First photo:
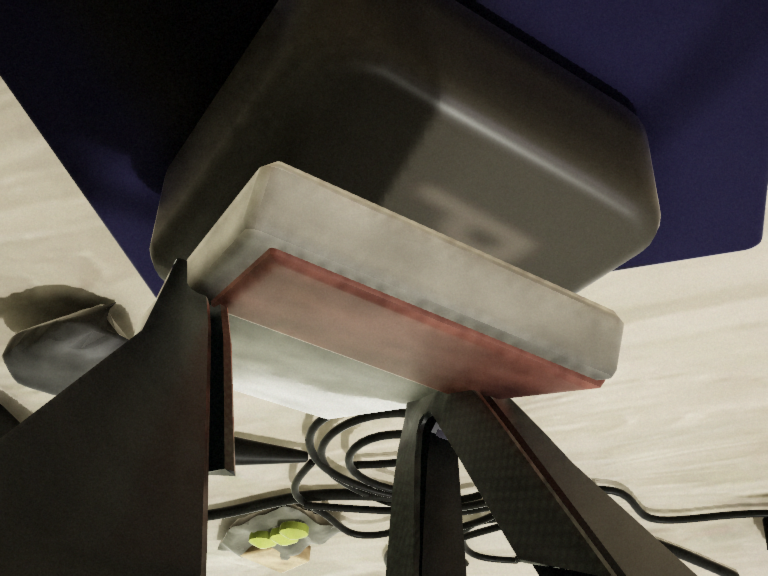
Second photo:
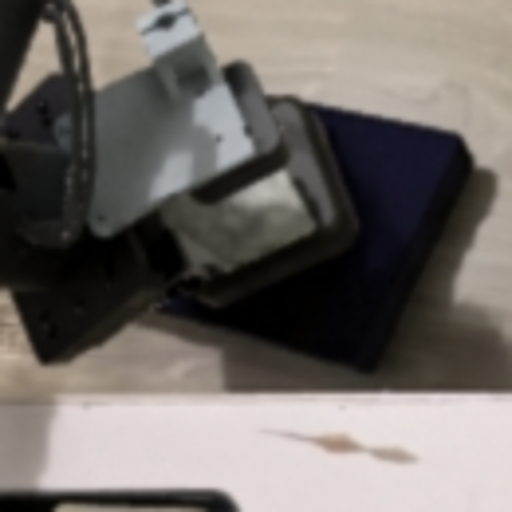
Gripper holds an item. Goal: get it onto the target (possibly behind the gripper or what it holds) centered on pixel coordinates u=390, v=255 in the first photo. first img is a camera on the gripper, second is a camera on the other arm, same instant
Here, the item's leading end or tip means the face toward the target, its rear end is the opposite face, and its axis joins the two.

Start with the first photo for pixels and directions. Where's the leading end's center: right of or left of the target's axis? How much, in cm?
Left, 0.9 cm
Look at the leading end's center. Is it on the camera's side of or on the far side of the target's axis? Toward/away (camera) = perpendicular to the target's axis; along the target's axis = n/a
Camera's side
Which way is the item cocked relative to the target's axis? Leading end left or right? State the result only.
Right
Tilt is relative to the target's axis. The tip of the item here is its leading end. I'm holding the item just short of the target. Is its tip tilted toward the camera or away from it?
Toward the camera.
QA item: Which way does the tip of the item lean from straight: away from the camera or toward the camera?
The tip leans 17° toward the camera.
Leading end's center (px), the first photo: (333,312)
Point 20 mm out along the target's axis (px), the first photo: (384,337)
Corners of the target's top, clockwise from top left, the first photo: (325,34), (683,227), (430,390), (137,280)
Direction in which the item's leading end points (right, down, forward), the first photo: [0.24, -0.92, 0.30]
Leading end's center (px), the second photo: (195,230)
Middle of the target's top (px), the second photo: (243,191)
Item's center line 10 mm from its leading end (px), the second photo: (193,223)
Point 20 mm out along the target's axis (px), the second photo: (229,180)
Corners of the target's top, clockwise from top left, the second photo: (146,157), (297,86), (347,228), (190,298)
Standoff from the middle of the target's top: 3.3 cm
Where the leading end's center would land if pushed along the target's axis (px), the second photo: (219,246)
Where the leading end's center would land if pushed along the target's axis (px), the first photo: (350,160)
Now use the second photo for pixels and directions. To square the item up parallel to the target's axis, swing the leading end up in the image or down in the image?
Up
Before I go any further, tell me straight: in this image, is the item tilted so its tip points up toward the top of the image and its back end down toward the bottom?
No
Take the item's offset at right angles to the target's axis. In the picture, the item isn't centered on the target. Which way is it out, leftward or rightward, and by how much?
Leftward, 11 mm
